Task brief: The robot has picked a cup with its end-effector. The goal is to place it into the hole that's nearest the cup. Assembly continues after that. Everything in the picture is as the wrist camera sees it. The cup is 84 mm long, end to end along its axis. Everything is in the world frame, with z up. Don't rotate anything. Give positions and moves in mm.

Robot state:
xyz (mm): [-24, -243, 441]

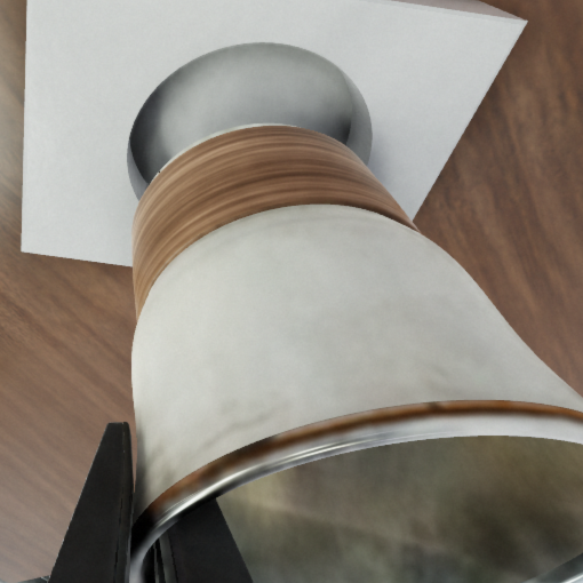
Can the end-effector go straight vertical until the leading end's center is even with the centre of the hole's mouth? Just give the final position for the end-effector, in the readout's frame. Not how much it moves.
[-24, -243, 429]
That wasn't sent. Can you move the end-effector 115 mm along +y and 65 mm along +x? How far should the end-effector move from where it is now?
[65, 115, 0]
